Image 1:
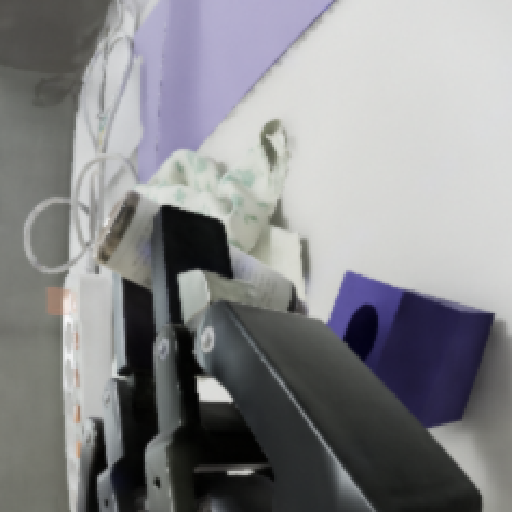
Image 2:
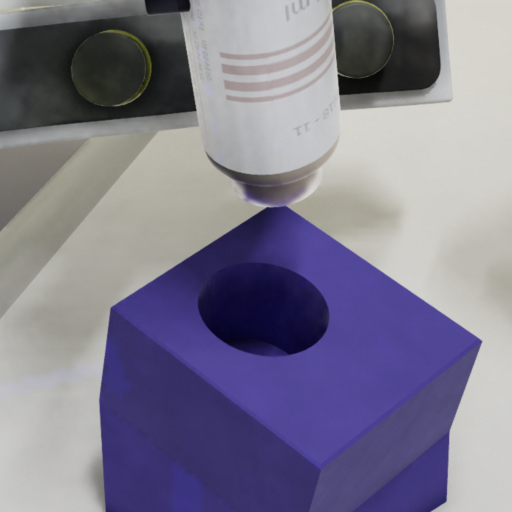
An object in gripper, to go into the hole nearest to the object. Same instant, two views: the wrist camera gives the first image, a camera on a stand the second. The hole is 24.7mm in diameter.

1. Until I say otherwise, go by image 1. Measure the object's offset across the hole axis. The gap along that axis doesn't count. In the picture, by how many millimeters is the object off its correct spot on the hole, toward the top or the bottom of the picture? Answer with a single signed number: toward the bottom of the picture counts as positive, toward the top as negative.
+2 mm
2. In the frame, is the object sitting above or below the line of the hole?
Below
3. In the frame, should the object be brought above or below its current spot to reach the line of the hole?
Above
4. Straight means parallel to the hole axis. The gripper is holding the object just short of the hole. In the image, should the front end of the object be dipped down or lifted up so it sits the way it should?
up
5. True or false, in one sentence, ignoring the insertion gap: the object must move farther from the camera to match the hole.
True, it must move farther from the camera.
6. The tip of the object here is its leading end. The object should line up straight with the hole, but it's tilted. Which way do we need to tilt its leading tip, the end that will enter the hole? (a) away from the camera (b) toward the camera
b
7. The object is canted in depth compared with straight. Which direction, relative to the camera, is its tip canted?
Away from the camera
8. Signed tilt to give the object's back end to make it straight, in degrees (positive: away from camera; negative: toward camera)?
+11°
